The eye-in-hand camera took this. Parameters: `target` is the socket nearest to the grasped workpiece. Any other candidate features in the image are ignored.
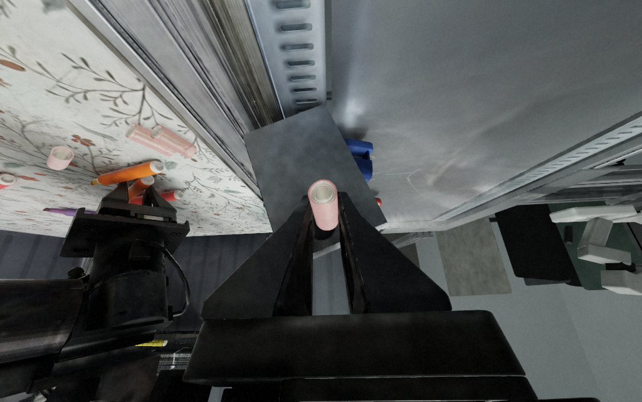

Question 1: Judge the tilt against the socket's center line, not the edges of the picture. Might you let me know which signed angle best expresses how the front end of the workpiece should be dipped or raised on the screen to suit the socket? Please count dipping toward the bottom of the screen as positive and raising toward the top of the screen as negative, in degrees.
-10°
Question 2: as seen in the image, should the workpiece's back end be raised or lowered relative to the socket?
it should be lowered.
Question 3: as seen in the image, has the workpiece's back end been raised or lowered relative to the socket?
it's been raised.
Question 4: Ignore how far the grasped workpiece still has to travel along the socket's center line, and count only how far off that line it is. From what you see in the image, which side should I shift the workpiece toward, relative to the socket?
The left
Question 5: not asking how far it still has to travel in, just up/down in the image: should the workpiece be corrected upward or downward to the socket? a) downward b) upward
a
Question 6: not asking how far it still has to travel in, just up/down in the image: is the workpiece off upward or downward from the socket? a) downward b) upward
b
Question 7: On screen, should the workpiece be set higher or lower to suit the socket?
lower
